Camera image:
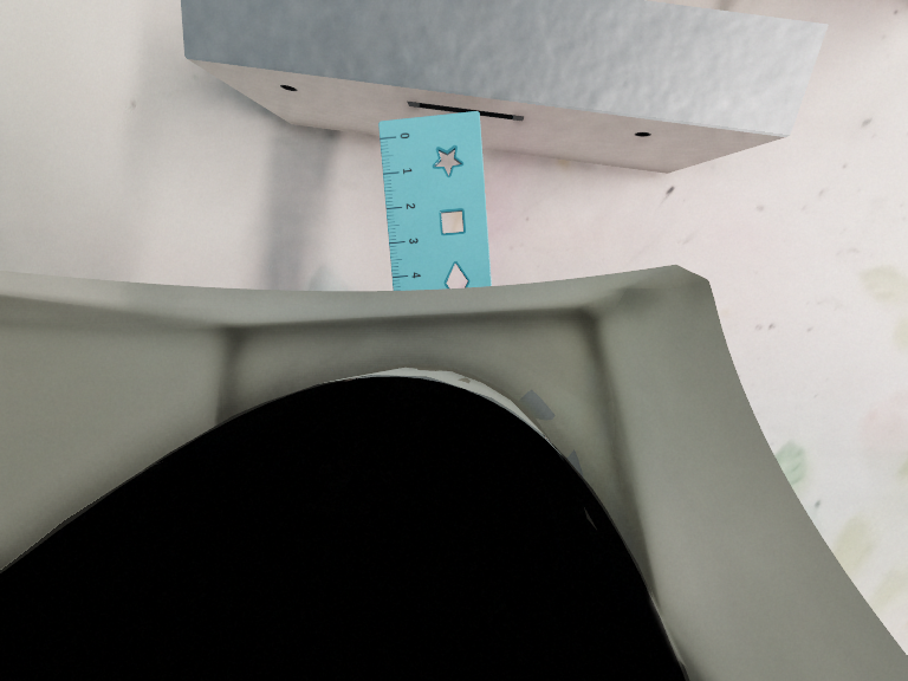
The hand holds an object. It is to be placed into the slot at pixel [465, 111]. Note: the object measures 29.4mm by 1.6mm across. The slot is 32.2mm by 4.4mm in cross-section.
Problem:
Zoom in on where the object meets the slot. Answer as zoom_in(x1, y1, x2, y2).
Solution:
zoom_in(230, 0, 560, 330)
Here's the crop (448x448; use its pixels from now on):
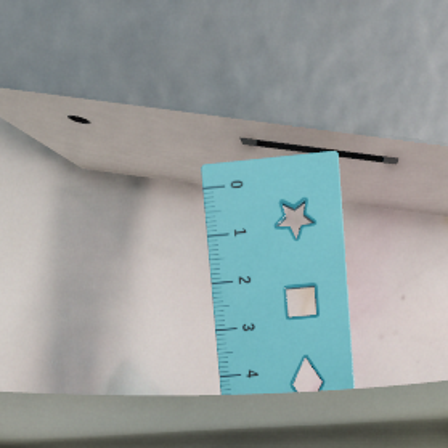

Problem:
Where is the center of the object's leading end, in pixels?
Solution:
(269, 159)

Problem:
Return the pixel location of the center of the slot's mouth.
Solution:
(319, 151)

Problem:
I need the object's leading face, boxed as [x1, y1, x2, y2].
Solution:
[200, 149, 338, 168]

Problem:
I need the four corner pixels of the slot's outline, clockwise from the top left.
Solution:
(253, 139), (384, 156), (382, 162), (256, 145)

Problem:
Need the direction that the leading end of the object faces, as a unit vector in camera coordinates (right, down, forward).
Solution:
[-0.08, -1.00, -0.06]

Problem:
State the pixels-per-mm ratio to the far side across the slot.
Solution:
1.3

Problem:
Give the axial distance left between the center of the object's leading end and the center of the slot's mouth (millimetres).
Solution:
8.4 mm

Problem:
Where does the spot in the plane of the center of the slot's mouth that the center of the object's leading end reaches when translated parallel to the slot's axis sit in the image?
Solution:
(273, 114)

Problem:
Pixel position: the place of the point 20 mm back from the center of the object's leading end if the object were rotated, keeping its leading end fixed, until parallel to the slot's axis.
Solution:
(259, 259)

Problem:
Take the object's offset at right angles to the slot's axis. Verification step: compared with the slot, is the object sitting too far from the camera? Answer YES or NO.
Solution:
NO

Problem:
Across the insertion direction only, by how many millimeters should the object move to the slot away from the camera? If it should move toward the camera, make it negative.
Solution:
+19.2 mm

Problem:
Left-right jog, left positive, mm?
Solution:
-11.2 mm

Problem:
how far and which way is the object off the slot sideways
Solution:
11.2 mm left

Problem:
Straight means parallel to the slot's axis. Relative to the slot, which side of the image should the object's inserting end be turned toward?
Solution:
Right

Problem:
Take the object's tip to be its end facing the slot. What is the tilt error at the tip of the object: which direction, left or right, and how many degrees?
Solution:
Left, 11°

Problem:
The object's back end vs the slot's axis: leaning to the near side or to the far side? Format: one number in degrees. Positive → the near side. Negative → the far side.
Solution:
14

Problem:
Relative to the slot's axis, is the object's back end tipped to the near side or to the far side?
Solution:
near side

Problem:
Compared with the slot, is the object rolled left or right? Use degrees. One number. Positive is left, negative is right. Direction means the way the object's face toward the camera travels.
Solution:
0

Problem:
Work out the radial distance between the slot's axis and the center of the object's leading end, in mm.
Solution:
22.2 mm
